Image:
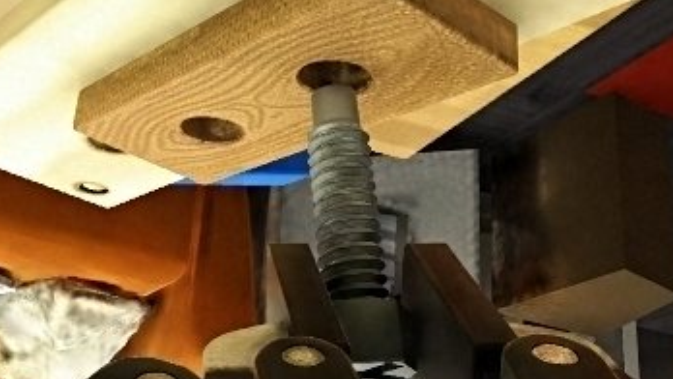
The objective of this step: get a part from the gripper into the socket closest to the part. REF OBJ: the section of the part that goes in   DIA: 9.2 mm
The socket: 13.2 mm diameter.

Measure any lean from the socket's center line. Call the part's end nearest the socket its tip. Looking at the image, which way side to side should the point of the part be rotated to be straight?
Right
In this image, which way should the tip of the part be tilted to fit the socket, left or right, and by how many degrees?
Right, 8 degrees
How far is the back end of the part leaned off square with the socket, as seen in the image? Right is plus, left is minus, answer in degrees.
8°
